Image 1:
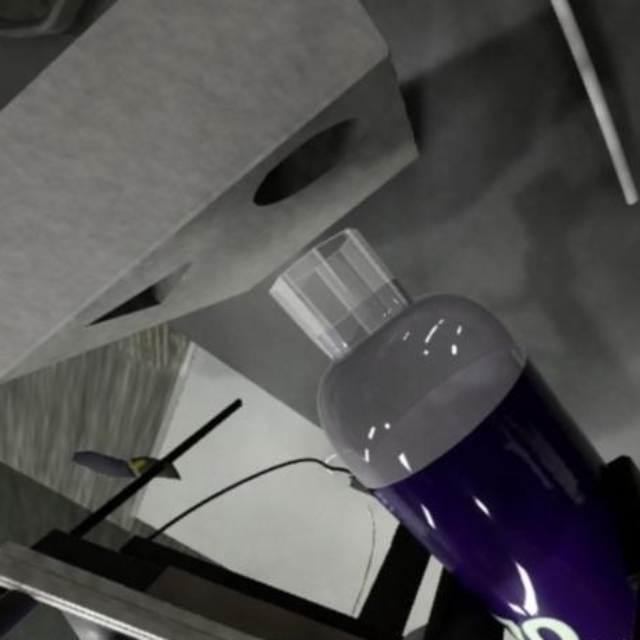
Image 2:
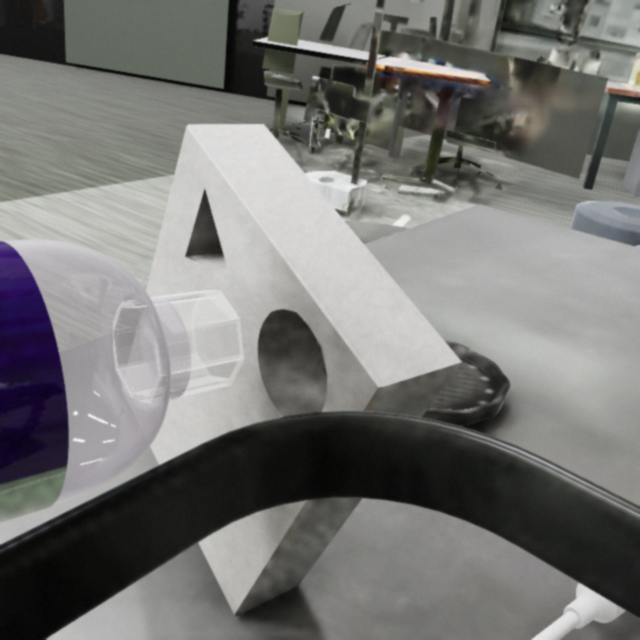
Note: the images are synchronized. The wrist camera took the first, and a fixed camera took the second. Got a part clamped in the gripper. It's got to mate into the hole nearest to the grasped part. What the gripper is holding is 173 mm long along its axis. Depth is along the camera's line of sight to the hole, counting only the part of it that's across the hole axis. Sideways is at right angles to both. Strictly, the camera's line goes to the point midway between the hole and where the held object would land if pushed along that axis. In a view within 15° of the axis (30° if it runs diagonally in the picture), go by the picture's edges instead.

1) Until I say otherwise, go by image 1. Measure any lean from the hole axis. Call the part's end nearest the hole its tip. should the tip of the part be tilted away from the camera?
no
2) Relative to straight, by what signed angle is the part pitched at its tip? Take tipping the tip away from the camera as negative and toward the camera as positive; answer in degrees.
-4°
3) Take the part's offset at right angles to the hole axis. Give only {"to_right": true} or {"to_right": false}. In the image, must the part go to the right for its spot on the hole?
{"to_right": true}
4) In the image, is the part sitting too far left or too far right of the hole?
Left
